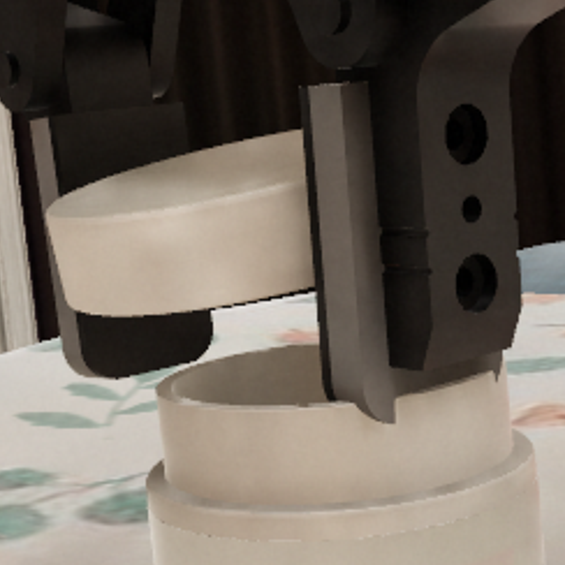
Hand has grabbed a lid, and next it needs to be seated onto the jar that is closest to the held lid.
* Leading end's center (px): (259, 255)
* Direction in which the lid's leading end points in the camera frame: [0.22, 0.96, 0.18]
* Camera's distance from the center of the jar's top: 18.5 cm
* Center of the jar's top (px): (327, 369)
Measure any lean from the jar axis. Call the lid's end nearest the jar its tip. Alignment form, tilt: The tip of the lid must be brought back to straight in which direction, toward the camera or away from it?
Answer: The tip must be brought back 5° toward the camera.
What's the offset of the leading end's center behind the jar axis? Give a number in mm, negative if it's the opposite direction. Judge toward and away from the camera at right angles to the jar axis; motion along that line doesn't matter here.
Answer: 9
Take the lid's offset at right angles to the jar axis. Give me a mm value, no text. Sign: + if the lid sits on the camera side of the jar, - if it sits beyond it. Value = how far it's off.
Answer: -9
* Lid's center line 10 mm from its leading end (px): (243, 180)
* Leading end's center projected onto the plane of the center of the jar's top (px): (270, 362)
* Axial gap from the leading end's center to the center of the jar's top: 14 mm
